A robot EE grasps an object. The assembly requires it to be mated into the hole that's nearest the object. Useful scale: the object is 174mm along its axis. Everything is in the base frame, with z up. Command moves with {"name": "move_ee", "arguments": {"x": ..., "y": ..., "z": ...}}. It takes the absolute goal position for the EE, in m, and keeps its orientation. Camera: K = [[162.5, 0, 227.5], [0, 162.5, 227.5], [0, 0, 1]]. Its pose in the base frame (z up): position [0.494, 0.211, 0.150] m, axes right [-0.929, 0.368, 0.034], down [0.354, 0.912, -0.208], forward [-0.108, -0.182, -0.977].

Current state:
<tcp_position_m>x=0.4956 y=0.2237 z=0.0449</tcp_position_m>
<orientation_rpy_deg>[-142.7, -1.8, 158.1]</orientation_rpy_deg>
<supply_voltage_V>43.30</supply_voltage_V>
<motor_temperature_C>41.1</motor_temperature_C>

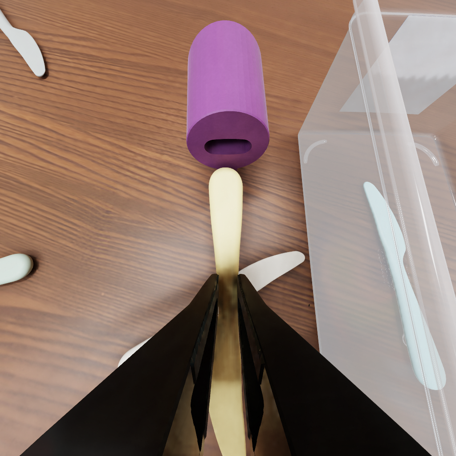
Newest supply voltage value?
43.30 V
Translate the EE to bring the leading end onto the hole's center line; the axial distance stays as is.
{"name": "move_ee", "arguments": {"x": 0.4943, "y": 0.2242, "z": 0.0622}}
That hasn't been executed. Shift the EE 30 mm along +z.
{"name": "move_ee", "arguments": {"x": 0.4956, "y": 0.2237, "z": 0.0749}}
